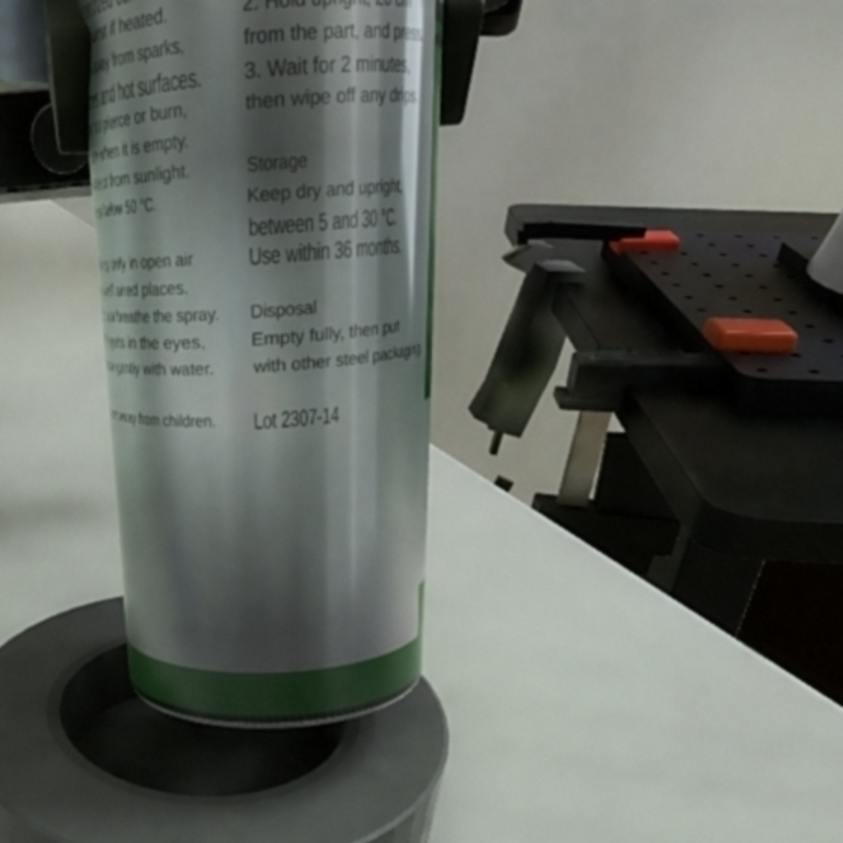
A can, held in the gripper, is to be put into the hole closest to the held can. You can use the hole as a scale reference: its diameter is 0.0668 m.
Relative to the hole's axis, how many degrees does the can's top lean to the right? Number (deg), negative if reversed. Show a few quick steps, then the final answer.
Lower end at (274, 679)
50 mm back along its center line: (269, 456)
If it were straight, that would be at (293, 472)
The difference has a component of 24.0 px to the left
At about 4.86 px/mm, that's 24.0 / 4.86 = 4.9 mm
Its top leans asin(4.9 / 50) = 6° that way, so its lower end points to the right
Final answer: -6

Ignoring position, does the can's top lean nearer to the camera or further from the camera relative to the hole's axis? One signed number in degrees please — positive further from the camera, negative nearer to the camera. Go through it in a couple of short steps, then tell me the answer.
If it were straight, the can would be seen about 57° from end-on
It's seen about 70° from end-on
Its top leans 70 - 57 = 13° further from the camera, so its lower end points nearer to the camera
Final answer: +13
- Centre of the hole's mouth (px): (202, 706)
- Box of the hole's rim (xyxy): [60, 632, 346, 795]
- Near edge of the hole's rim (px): (192, 795)
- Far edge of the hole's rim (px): (210, 632)
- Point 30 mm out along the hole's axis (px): (207, 593)
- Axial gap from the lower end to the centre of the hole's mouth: 8.6 mm
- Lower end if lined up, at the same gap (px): (203, 675)
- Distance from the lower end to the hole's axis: 16.0 mm
